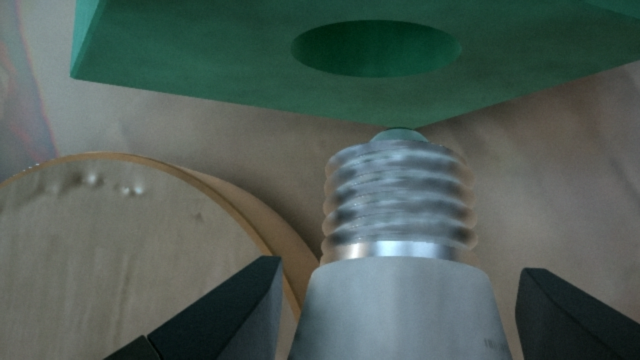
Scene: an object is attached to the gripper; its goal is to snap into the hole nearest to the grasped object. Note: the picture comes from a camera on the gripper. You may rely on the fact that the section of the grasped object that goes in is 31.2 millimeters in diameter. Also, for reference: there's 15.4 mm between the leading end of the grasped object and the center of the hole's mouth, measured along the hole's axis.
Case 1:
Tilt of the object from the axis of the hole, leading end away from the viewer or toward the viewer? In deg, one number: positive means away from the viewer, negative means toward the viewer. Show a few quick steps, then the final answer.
If it were straight, the object would be seen about 78° from end-on
It's seen about 63° from end-on
Its rear end leans 78 - 63 = 15° toward the viewer, so its leading end points away from the viewer
=> +15

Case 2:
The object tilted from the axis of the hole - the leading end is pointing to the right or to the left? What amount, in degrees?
1° left

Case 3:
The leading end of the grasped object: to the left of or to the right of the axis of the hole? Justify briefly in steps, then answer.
Leading end at (398, 133), hole at (374, 52)
Gap along the axis ≈ 15.4 mm
Pushed straight in, it lands at (400, 52)
Its miss has a component of 25.8 px to the right
Scale that way ≈ 5.36 px/mm
Offset = 25.8 / 5.36 = 4.8 mm
=> right
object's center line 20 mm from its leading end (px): (398, 237)
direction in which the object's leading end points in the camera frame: [0.05, -0.92, 0.38]
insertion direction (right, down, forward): [0.03, -0.99, 0.13]
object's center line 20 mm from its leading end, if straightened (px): (396, 242)
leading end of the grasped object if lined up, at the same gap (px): (372, 132)
